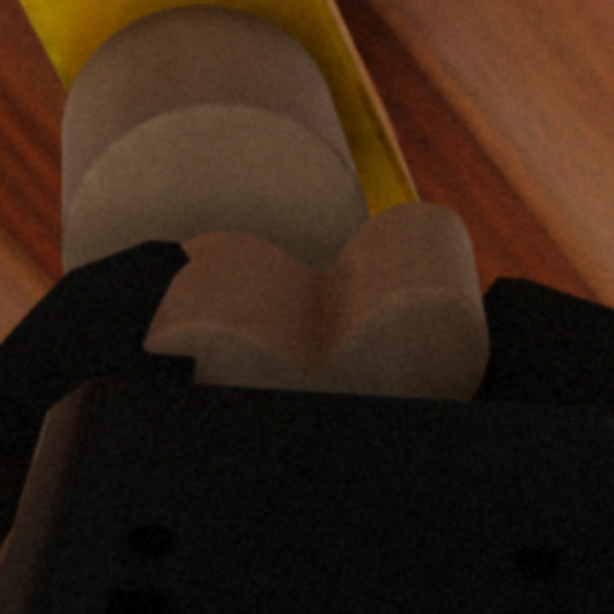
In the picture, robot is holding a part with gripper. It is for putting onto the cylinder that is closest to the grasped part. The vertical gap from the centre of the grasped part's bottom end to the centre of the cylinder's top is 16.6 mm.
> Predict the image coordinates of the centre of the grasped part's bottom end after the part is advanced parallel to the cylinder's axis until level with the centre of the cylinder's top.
(317, 278)
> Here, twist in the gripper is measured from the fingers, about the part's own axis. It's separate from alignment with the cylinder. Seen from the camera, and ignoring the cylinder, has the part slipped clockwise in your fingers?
No
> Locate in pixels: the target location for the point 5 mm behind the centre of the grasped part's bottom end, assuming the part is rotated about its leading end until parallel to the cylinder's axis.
(346, 389)
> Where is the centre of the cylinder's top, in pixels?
(219, 248)
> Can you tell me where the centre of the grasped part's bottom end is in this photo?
(339, 361)
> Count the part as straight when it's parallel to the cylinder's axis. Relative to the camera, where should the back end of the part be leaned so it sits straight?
Away from the camera
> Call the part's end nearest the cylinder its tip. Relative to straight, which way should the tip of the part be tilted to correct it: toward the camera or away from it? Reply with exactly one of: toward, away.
toward
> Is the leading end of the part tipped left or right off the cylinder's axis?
right
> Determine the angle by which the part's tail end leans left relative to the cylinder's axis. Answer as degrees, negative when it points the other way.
6
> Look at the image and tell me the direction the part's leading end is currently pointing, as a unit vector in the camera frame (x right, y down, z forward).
[-0.05, -0.21, 0.98]
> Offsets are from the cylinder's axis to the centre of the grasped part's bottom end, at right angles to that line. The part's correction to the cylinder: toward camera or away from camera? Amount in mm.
Toward camera, 5.2 mm.
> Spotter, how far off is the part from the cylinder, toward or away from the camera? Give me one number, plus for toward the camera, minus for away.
-5.2 mm
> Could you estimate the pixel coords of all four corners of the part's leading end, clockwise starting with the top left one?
(160, 240), (462, 189), (511, 477), (219, 528)
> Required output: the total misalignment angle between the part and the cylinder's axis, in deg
12°
